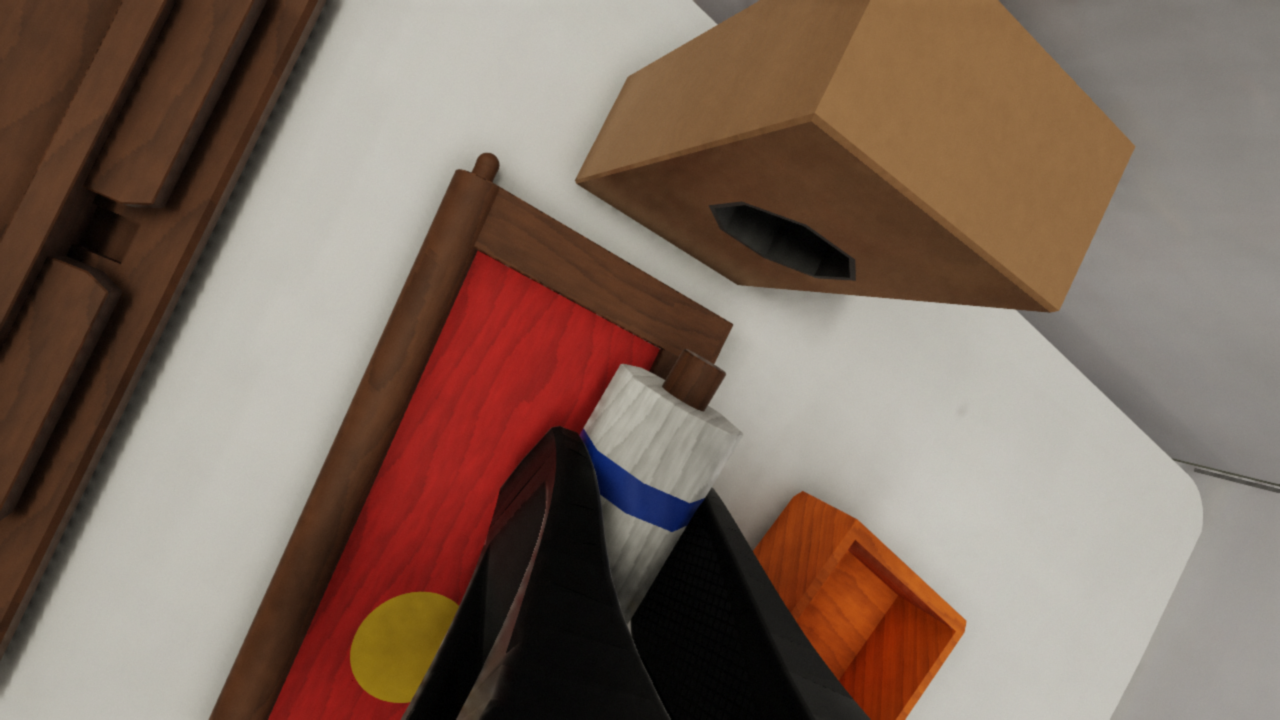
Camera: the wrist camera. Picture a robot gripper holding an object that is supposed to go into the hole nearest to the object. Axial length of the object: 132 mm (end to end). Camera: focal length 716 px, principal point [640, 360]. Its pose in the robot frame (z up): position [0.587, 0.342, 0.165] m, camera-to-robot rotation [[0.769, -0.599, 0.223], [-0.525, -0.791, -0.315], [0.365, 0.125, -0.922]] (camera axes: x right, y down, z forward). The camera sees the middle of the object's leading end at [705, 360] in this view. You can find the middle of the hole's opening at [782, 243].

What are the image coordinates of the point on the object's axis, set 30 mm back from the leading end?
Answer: [622, 499]
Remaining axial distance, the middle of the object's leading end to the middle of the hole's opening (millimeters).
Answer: 27 mm
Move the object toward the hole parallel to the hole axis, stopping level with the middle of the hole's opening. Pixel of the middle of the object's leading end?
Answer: [769, 230]
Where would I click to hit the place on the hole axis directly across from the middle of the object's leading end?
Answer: [720, 369]
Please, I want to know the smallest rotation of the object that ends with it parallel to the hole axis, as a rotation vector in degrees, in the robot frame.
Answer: [-5, 9, 0]
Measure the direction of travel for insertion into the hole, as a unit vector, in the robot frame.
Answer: [0.89, 0.46, 0.00]
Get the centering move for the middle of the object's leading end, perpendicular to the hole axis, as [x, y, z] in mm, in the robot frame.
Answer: [2.0, -4.0, -1.8]
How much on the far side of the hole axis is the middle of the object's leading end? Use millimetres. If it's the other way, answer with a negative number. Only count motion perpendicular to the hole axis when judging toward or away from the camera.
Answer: -4
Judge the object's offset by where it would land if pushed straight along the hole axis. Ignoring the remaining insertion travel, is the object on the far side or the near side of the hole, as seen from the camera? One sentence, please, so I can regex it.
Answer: It is on the near side.
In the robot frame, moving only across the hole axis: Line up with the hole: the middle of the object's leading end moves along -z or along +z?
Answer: -z
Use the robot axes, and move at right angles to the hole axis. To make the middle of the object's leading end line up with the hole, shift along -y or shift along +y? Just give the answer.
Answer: -y
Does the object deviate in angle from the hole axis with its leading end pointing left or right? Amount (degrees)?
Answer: right, 5°
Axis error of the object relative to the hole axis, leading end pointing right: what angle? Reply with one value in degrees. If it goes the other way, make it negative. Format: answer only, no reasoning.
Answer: 5
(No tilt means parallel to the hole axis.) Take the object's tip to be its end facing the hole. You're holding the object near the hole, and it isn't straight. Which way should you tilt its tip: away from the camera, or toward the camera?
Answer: away
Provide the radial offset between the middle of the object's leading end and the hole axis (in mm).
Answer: 5 mm
